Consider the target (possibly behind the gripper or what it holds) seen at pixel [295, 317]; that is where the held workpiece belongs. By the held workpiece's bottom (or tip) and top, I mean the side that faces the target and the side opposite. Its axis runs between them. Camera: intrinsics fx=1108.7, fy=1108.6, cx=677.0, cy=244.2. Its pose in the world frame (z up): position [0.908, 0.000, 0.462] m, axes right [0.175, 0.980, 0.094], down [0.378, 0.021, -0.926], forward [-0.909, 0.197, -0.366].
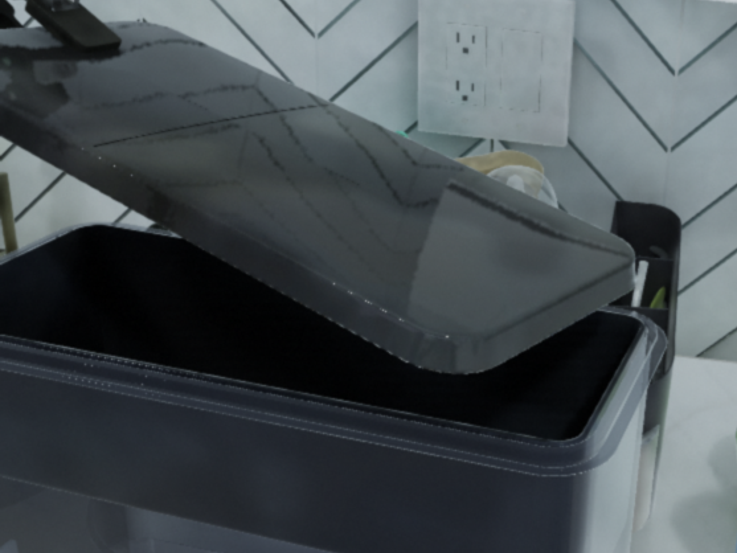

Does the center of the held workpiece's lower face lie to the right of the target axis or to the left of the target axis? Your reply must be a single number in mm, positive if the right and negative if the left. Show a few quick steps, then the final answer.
Bottom at (267, 173), target at (295, 317)
Gap along the axis ≈ 60.9 mm
Pushed straight on, it lands at (273, 307)
Its miss has a component of 22.3 px to the left
Scale that way ≈ 2.49 px/mm
Offset = 22.3 / 2.49 = 9.0 mm
Answer: -9.0
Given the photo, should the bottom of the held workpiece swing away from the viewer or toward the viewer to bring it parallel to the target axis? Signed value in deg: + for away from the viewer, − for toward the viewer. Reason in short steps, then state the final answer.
If it were straight, the held workpiece would be seen about 71° from end-on
It's seen about 67° from end-on
Its top leans 71 - 67 = 4° toward the viewer, so its bottom points away from the viewer
Answer: -4
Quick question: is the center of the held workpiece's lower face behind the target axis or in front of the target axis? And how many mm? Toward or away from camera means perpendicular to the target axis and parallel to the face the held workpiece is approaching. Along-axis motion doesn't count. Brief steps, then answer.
Bottom at (267, 173), target at (295, 317)
Gap along the axis ≈ 60.9 mm
Pushed straight on, it lands at (273, 307)
Its miss has a component of 10.7 px away from the viewer
Scale that way ≈ 1.01 px/mm
Offset = 10.7 / 1.01 = 10.6 mm
Answer: Behind, 10.6 mm
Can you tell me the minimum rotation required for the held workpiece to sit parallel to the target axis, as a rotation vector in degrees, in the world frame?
[9, -3, 0]
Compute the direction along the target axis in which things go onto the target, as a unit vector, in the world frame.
[0.00, 0.00, -1.00]
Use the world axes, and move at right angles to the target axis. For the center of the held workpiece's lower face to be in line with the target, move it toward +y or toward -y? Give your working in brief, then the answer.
Move to the right ≈ 9.0 mm, along [-0.15, 0.99, 0.00]
Move away from the viewer ≈ -10.6 mm, along [-0.99, -0.15, 0.00]
y: 9.0 × 0.99 + -10.6 × -0.15 = 10.5 mm
Answer: +y
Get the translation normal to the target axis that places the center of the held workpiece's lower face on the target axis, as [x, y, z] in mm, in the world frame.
[9.1, 10.5, 0.0]
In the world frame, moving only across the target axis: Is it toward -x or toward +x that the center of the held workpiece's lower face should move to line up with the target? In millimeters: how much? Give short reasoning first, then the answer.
Move to the right ≈ 9.0 mm, along [-0.15, 0.99, 0.00]
Move away from the viewer ≈ -10.6 mm, along [-0.99, -0.15, 0.00]
x: 9.0 × -0.15 + -10.6 × -0.99 = 9.1 mm
Answer: +x, 9.1 mm
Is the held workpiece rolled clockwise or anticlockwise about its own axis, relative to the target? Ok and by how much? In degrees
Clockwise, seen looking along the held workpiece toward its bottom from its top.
Clockwise, 16°
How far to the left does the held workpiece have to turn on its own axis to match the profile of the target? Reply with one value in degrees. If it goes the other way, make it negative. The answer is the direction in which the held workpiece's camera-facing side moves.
-16
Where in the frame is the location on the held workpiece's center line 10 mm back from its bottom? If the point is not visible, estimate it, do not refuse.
(270, 150)
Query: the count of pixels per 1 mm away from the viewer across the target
1.0
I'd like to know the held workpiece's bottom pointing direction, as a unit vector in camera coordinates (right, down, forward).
[-0.26, 0.89, 0.38]
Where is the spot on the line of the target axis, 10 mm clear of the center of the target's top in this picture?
(294, 295)
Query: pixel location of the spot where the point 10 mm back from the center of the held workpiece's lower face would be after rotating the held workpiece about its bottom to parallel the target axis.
(266, 149)
